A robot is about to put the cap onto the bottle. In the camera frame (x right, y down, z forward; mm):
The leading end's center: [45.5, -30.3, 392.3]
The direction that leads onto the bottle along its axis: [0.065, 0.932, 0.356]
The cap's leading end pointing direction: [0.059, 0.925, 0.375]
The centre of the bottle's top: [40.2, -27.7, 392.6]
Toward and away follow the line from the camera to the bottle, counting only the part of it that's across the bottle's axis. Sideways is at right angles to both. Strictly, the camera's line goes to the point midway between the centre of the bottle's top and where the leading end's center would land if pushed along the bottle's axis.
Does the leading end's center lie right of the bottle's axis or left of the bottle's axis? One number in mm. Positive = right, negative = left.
5.4
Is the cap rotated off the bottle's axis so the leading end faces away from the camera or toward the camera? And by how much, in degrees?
1° away
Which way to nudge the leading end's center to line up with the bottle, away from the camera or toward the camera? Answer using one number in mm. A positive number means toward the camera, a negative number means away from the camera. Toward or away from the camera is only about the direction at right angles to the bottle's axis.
1.1
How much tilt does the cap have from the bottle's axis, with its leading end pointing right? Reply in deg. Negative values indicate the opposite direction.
0
